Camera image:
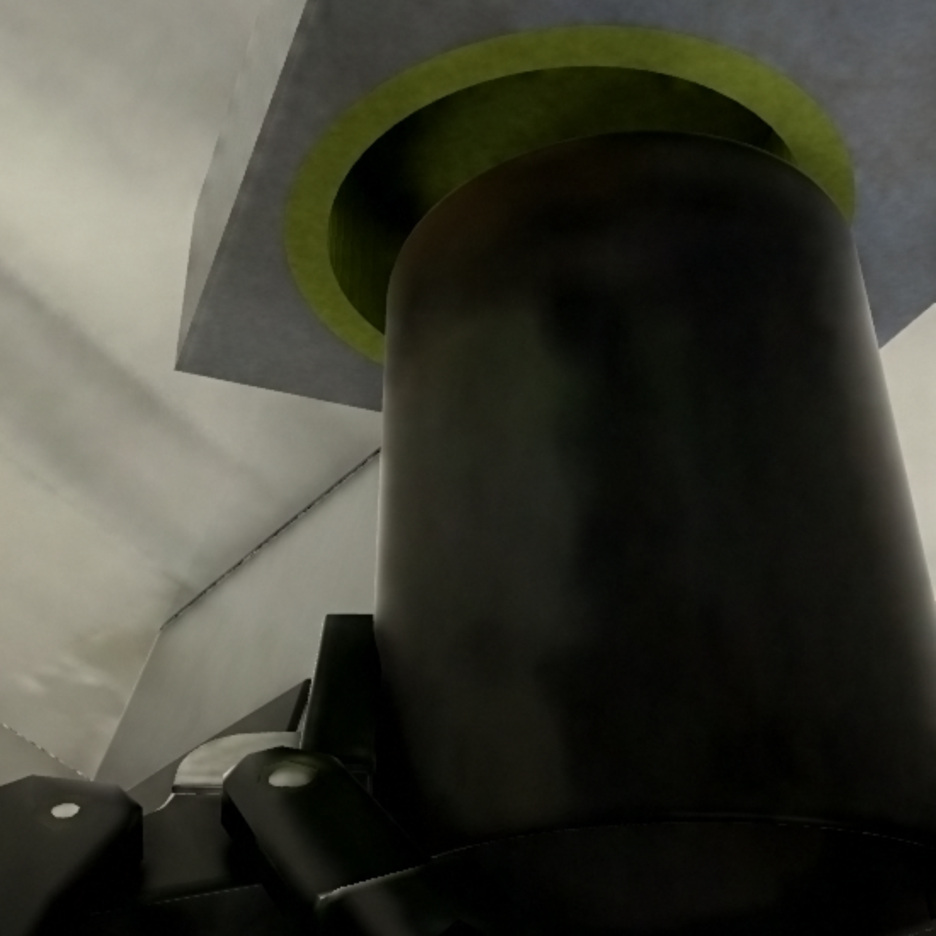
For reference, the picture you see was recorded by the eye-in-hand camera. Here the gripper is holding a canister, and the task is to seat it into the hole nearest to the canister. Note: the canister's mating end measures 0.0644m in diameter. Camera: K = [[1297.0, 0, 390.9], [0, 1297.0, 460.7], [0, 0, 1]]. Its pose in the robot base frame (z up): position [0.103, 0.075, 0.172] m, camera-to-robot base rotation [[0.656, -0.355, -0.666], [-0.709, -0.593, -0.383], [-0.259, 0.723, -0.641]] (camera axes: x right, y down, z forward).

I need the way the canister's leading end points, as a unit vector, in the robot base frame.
[-0.03, 0.29, -0.96]
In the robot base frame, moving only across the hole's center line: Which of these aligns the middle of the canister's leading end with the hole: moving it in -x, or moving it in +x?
-x
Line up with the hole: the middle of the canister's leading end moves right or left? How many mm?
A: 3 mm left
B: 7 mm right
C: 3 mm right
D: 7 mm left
D
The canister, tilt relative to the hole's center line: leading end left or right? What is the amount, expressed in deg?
0 deg
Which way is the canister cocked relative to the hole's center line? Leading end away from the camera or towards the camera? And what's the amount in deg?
away, 1 deg
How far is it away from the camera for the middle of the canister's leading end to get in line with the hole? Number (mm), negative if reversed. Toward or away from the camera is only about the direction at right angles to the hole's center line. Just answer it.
-6
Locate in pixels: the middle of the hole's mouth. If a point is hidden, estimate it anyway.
[562, 247]
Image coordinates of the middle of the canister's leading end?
[614, 289]
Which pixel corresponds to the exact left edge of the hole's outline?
[330, 268]
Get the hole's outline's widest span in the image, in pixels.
481 px
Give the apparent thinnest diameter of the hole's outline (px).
310 px
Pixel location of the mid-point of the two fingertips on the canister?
[624, 675]
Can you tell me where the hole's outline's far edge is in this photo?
[574, 378]
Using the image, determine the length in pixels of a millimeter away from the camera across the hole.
4.7
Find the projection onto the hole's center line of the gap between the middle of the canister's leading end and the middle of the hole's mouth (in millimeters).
3 mm
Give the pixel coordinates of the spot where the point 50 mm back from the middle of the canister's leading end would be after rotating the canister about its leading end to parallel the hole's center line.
[641, 622]
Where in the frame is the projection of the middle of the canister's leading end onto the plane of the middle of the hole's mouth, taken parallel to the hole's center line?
[613, 270]
